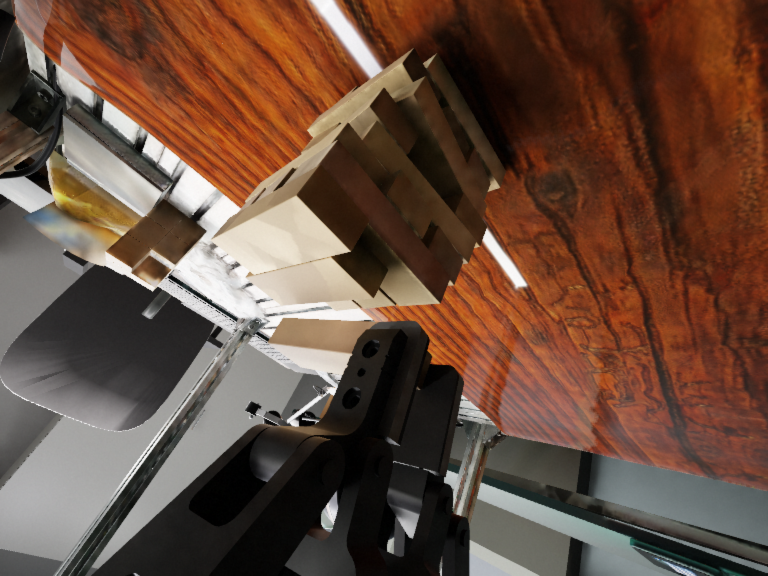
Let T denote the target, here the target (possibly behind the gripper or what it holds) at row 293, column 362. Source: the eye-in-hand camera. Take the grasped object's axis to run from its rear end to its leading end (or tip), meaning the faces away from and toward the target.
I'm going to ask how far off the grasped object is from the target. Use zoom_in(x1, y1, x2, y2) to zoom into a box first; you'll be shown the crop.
zoom_in(240, 200, 490, 450)
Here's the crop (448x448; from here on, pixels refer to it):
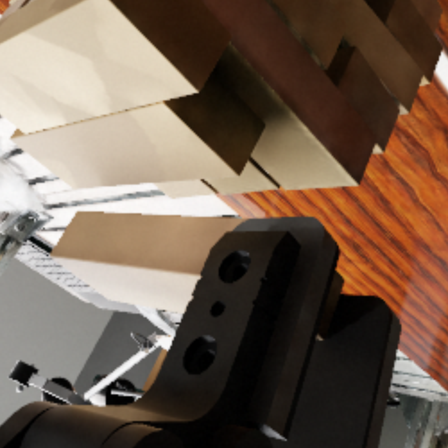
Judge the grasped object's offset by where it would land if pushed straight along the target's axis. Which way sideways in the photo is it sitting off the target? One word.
right
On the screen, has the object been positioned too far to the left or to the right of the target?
It has been positioned too far to the right.
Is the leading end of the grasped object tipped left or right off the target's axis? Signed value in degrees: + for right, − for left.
-1.1
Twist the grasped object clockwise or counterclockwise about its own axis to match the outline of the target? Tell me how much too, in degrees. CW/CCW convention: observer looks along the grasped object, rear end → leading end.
4.6° counterclockwise
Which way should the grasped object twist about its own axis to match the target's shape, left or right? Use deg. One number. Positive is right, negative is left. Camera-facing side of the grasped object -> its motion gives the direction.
-4.6
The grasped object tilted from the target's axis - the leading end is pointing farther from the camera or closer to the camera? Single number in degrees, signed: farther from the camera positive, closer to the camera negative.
1.4
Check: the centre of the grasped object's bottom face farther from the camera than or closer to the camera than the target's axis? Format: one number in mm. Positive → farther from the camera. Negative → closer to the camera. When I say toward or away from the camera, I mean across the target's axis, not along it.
-2.7
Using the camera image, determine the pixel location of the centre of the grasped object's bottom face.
(197, 241)
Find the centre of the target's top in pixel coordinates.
(219, 166)
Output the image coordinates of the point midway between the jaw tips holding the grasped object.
(313, 299)
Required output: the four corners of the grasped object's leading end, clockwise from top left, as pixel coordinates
(76, 209), (294, 219), (346, 279), (132, 255)
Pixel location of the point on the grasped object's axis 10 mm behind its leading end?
(180, 276)
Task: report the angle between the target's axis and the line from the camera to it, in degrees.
64.4
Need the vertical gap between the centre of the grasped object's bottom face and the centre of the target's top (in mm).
22.5
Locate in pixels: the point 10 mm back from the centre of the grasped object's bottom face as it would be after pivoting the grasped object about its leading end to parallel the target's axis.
(179, 276)
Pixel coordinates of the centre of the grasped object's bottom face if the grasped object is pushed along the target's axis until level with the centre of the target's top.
(234, 169)
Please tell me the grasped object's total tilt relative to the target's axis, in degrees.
1.8
